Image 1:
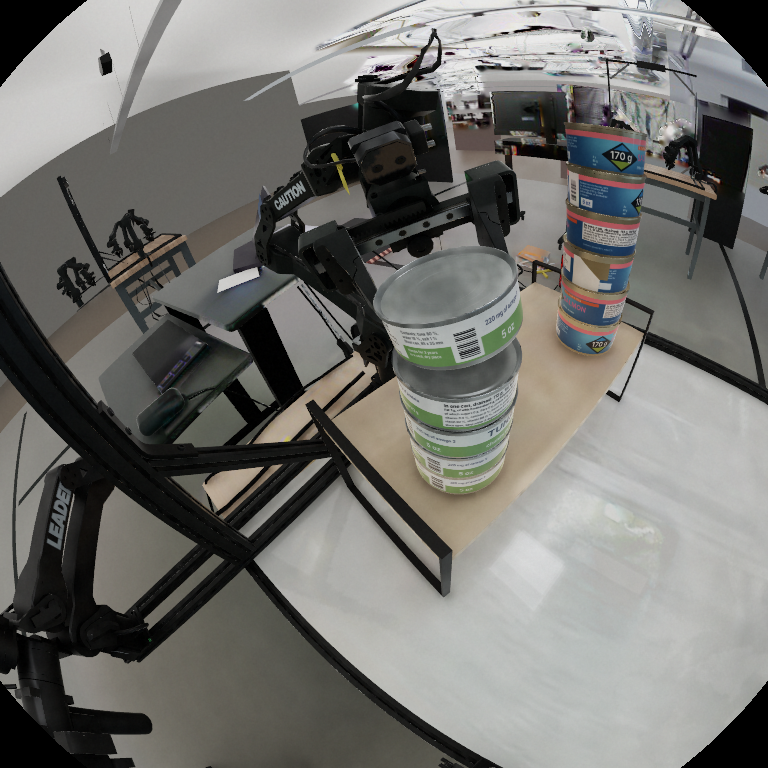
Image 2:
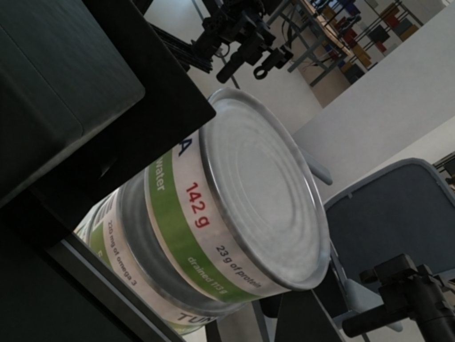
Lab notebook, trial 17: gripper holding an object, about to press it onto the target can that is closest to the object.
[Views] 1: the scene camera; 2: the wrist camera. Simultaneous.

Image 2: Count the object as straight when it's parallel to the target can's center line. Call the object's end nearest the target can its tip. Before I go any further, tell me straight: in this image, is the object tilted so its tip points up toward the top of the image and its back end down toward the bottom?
Yes

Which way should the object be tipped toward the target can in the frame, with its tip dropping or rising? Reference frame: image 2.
dropping

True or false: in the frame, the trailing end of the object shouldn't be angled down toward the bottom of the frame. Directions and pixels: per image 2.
True

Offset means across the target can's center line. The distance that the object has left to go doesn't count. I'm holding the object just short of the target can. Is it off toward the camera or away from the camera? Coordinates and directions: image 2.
It's off toward the camera.
